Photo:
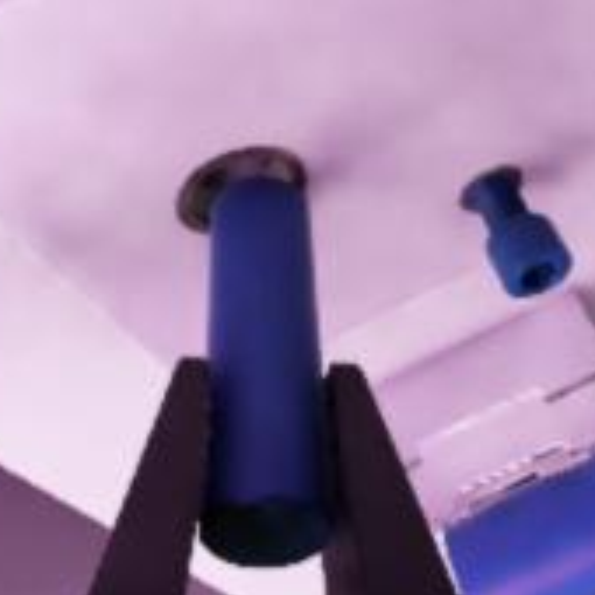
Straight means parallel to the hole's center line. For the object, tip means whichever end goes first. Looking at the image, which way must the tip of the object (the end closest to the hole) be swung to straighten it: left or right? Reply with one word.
left

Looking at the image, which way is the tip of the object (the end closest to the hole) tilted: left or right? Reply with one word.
right

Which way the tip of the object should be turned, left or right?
It should be turned to the left.

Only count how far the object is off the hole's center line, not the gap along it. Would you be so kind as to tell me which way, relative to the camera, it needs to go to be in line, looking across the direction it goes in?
Toward the camera

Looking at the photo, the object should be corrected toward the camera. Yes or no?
Yes

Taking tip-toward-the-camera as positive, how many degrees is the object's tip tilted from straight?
-8 degrees

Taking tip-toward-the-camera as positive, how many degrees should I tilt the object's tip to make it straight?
8 degrees

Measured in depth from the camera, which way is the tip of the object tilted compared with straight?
Away from the camera

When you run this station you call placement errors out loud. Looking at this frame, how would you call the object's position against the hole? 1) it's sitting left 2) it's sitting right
2
